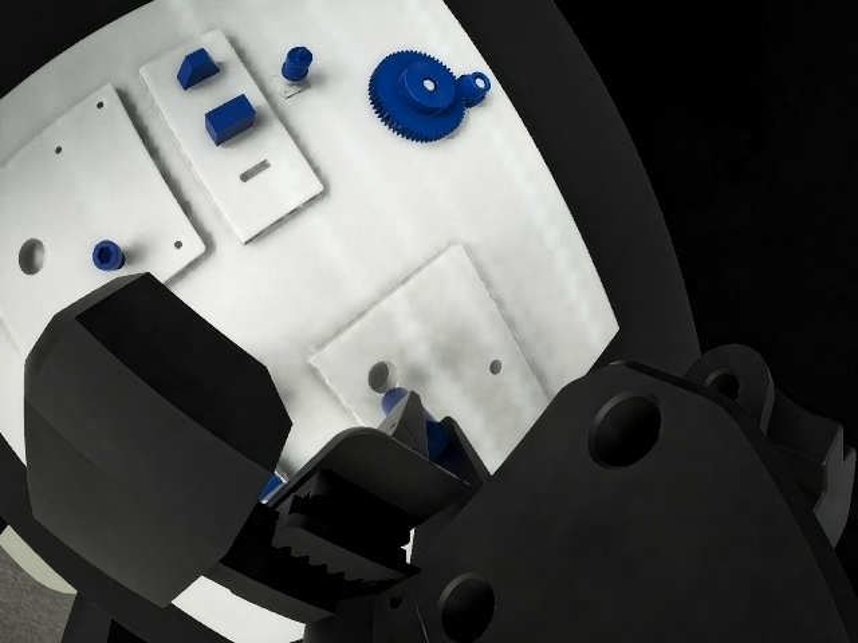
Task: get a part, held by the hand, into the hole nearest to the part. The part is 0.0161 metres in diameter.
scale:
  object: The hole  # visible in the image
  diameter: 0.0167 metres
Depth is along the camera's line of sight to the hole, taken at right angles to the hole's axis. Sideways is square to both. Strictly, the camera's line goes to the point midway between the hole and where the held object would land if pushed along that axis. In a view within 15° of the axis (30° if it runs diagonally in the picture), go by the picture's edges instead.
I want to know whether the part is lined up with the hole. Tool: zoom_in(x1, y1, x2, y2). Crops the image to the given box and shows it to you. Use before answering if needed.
zoom_in(350, 320, 490, 460)
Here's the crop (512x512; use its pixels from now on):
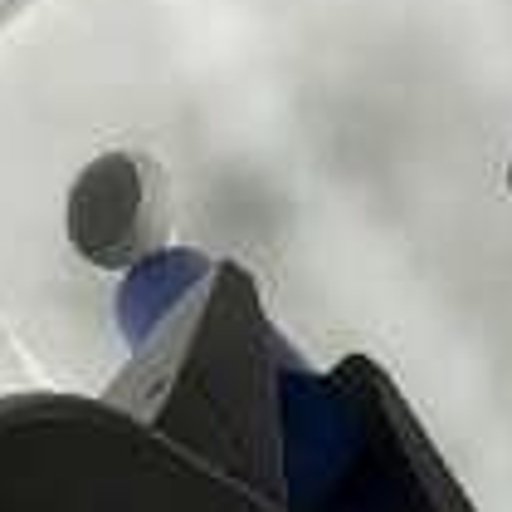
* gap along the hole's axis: 18.3 mm
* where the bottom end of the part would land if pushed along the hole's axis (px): (121, 276)
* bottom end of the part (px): (173, 305)
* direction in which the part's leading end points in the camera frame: [-0.29, -0.09, 0.95]
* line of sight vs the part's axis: 21°
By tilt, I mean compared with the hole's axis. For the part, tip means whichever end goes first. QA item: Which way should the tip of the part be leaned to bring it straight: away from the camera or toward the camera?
The tip should be leaned 9° toward the camera.
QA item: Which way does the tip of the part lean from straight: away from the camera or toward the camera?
The tip leans 9° away from the camera.
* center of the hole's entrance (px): (123, 210)
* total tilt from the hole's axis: 12°
